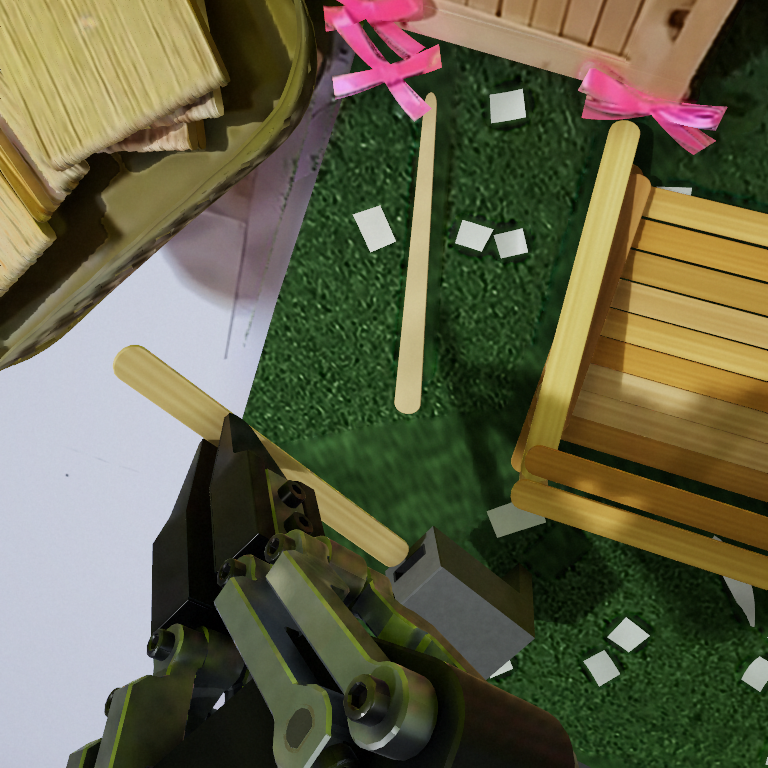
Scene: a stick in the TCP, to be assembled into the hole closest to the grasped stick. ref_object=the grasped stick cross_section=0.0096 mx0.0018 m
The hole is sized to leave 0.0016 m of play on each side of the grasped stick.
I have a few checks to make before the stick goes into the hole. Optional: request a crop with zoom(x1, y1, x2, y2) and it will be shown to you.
zoom(310, 480, 440, 610)
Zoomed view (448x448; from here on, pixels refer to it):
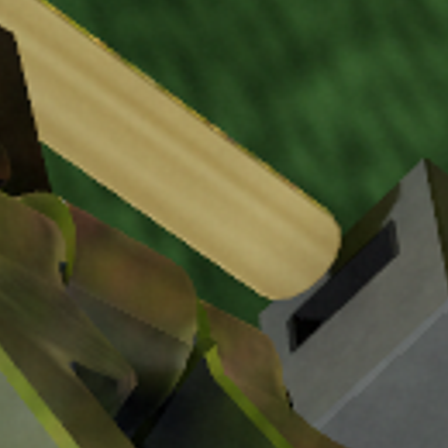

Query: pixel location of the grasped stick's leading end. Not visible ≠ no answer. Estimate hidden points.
(320, 271)

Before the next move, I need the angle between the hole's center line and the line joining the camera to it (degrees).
64

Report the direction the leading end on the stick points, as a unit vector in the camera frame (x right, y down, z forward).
[0.63, 0.57, 0.53]

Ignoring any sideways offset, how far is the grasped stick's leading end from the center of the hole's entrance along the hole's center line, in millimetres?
3 mm

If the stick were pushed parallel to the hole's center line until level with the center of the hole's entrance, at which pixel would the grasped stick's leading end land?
(340, 286)

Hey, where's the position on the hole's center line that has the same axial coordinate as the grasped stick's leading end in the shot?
(322, 271)

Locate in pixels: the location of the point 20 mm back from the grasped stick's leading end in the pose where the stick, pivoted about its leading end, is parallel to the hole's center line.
(157, 147)

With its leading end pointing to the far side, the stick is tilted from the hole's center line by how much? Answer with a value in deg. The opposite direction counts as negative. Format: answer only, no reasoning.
16

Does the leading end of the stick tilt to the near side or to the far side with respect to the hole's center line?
far side

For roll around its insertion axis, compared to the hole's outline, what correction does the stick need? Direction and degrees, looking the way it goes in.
Clockwise 13°

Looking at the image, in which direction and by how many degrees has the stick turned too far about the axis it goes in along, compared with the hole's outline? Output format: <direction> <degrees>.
counterclockwise 13

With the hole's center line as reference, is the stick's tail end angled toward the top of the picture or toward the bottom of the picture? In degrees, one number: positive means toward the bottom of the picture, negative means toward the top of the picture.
1
